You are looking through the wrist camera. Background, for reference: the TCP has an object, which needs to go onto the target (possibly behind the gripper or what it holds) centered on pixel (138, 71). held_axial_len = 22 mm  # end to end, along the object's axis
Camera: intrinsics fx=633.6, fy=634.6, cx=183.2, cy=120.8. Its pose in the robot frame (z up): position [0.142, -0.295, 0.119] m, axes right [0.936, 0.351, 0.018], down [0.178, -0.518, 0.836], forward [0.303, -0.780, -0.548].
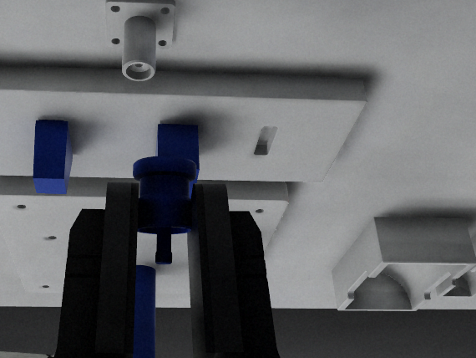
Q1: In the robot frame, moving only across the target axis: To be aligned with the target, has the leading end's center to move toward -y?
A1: no
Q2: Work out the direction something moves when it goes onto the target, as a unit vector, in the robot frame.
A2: [0.00, 0.00, -1.00]
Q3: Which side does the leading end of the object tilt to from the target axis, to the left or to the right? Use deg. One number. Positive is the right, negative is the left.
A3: 0
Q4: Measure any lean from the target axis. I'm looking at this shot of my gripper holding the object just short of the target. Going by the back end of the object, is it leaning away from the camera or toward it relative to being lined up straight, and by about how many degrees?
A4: Away from the camera, 15°
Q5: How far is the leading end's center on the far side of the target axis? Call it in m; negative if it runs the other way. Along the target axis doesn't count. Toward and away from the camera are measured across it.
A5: 0.003
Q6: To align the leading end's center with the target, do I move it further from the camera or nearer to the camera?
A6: nearer
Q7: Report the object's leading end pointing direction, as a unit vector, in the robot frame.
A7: [-0.07, 0.25, -0.96]
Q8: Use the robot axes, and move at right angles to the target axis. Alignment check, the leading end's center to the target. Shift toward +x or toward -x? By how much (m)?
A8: -x, 0.007 m
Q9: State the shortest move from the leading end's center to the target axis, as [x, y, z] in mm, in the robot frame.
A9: [-7.1, 1.0, 0.0]
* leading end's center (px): [164, 163]
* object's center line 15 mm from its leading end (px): [164, 229]
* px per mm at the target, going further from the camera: 2.5
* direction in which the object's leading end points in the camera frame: [0.00, -0.95, 0.31]
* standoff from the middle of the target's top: 0.024 m
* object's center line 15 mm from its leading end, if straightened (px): [164, 224]
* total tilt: 15°
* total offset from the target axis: 0.007 m
